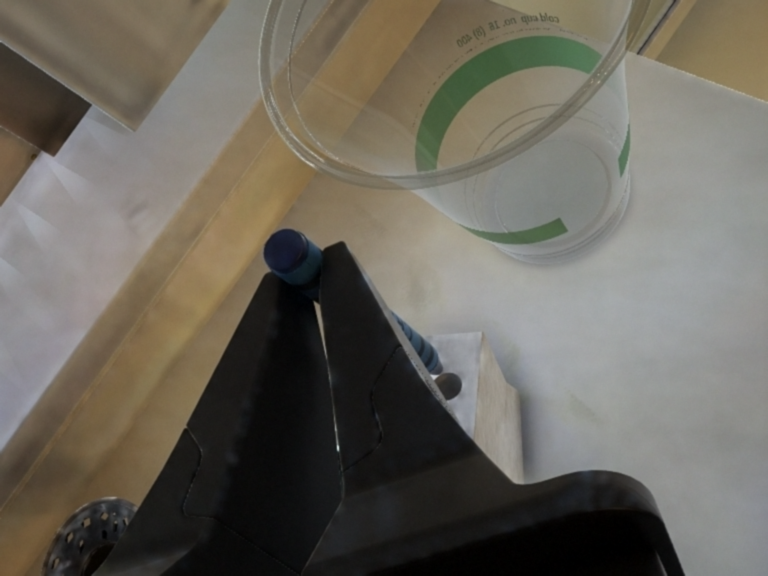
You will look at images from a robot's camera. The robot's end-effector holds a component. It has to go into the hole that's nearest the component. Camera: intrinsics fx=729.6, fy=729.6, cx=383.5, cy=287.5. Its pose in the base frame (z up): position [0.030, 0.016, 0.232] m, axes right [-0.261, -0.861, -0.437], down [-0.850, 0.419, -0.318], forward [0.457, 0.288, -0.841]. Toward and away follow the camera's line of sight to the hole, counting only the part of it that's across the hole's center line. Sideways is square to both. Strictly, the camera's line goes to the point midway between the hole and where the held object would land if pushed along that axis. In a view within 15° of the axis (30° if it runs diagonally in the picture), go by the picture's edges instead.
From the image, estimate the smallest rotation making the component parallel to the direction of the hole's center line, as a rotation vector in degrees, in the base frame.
[4, 17, 2]

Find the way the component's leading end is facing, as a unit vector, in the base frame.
[0.03, 0.08, -1.00]

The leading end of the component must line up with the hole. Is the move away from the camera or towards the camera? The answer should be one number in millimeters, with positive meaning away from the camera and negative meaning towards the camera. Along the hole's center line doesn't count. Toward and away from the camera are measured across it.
0

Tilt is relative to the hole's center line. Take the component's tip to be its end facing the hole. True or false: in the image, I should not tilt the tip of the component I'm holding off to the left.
False

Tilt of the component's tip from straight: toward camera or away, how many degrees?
Away, 16°

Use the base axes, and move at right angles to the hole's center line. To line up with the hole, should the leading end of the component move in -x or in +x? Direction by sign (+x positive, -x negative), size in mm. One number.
0

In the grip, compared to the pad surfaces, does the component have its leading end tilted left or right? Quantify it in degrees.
0°
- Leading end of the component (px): x=437, y=369
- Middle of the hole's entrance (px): x=446, y=386
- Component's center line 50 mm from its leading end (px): x=365, y=313
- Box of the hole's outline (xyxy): [431, 372, 461, 400]
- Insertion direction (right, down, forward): [0.35, 0.59, 0.73]
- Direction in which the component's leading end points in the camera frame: [0.36, 0.32, 0.88]
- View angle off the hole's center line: 34°
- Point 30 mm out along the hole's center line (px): x=411, y=325
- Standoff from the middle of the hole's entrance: 10 mm
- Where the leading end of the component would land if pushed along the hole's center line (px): x=447, y=387
